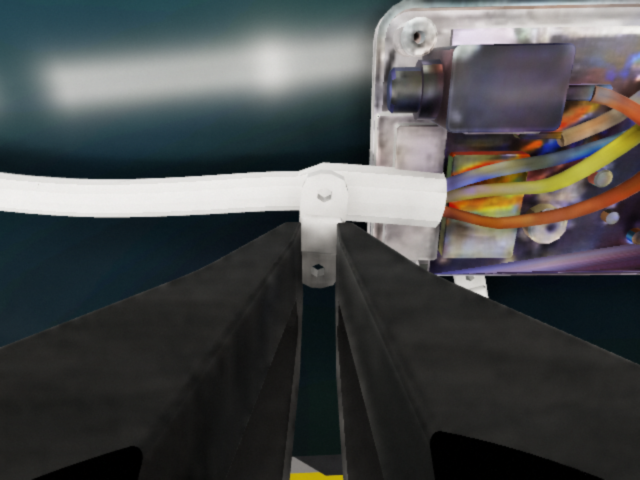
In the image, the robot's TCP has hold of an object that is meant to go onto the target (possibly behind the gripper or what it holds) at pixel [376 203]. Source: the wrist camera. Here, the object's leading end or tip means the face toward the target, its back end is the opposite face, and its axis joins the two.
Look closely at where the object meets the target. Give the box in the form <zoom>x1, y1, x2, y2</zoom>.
<zoom>140, 60, 520, 440</zoom>
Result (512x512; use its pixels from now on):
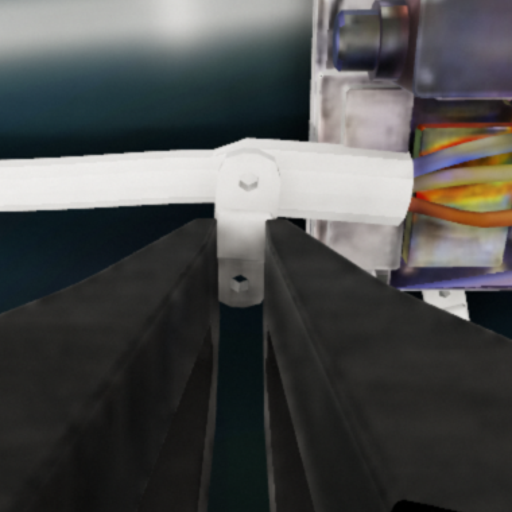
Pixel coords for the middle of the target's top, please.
[319, 192]
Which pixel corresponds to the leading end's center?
[244, 226]
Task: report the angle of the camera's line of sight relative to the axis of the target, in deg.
19.5
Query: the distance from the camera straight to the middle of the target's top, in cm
8.4 cm
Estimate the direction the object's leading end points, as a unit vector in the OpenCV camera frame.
[0.02, -0.38, 0.93]
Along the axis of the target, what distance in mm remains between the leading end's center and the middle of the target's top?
10.2 mm
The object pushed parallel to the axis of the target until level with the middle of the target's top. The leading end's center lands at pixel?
[245, 200]
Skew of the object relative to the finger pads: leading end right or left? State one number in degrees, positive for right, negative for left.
0.2
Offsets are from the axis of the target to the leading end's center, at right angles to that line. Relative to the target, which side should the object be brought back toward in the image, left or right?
Right
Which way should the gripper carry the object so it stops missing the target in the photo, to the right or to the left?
It should carry it to the right.
